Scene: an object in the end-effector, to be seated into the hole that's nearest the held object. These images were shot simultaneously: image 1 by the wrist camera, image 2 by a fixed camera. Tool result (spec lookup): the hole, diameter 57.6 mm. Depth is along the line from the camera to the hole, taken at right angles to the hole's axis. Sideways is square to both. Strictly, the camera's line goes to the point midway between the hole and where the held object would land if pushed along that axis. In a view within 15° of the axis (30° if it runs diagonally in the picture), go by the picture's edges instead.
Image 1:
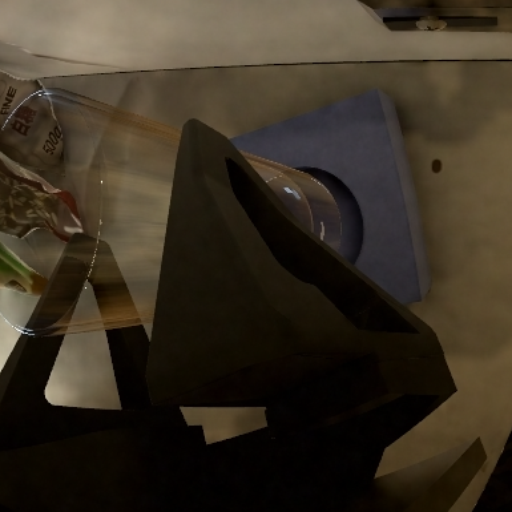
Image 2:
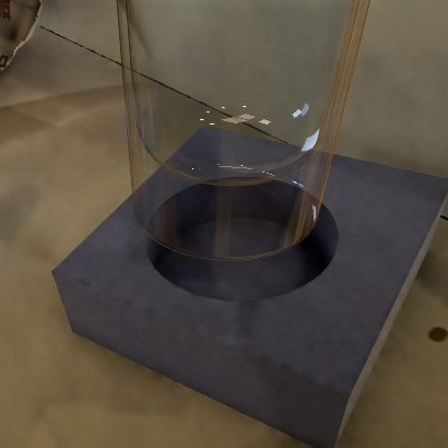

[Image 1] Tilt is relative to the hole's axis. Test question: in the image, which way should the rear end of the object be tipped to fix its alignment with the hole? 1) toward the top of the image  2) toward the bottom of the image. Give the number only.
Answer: 2
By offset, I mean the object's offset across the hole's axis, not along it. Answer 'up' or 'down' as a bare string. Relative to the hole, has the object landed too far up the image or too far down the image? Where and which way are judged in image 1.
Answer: up
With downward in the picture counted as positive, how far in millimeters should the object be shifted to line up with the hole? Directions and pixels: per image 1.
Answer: +1.6 mm
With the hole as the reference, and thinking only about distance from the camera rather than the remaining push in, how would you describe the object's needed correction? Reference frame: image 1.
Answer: Closer to the camera
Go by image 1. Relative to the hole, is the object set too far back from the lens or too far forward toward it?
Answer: Too far back from the lens, 5.7 mm.
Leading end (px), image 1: [286, 230]
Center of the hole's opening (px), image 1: [303, 230]
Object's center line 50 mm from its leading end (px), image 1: [220, 227]
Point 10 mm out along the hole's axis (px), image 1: [293, 232]
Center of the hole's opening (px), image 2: [238, 231]
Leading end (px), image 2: [223, 209]
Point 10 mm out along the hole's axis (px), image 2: [239, 204]
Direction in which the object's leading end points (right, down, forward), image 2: [0.03, 0.73, 0.68]
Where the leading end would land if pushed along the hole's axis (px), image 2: [223, 223]
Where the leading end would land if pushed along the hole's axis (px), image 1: [291, 229]
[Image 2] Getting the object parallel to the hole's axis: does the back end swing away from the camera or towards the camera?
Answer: Towards
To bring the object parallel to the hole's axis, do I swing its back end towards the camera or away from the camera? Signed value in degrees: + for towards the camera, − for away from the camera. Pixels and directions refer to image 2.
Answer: 5.6
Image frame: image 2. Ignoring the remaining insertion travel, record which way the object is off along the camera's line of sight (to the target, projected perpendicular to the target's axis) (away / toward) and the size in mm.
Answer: Away, 3.8 mm
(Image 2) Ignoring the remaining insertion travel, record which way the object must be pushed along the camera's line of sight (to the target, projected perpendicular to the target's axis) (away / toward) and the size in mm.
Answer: Toward, 3.8 mm
